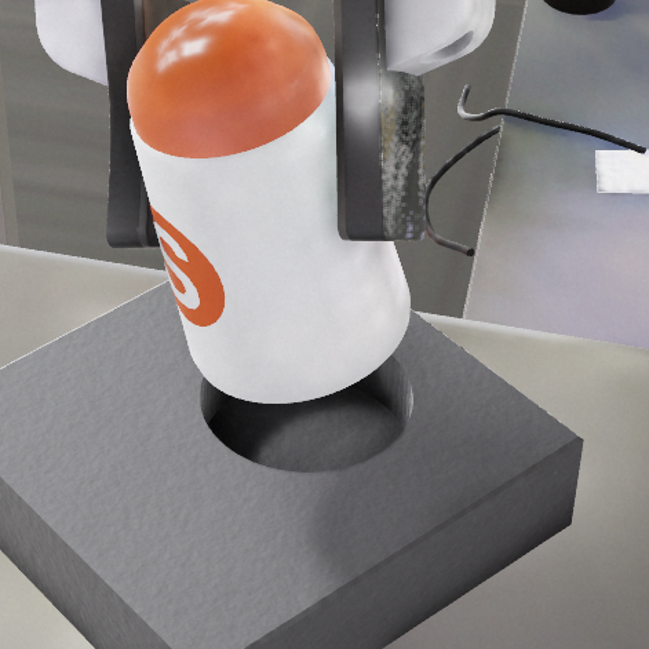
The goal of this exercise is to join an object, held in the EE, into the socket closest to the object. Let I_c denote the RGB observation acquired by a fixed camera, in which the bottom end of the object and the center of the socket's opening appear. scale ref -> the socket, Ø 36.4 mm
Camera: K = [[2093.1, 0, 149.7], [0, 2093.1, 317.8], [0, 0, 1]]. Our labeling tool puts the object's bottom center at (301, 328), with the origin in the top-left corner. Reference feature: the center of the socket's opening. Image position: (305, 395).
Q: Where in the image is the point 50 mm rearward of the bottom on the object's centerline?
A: (223, 68)
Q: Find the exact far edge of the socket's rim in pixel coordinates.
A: (307, 324)
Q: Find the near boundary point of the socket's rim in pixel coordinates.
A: (304, 472)
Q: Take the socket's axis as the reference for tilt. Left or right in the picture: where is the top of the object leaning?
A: Left
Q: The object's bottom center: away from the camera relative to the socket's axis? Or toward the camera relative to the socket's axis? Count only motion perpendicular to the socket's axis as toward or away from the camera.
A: Toward
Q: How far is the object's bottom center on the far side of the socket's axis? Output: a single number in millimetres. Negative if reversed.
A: -15.2
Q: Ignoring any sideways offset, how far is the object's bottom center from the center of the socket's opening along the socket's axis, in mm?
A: 29.4 mm
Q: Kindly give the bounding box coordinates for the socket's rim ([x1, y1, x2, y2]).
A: [200, 324, 412, 472]
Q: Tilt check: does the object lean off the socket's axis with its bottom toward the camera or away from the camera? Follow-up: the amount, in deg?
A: Toward, 1°
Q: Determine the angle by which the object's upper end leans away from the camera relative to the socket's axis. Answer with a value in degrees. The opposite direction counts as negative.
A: +1
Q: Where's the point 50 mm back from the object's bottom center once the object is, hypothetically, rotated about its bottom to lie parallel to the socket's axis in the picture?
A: (306, 64)
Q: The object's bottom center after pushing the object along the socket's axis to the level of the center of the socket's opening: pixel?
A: (298, 459)
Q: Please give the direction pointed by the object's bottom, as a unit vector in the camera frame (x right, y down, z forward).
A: [0.27, 0.74, 0.62]
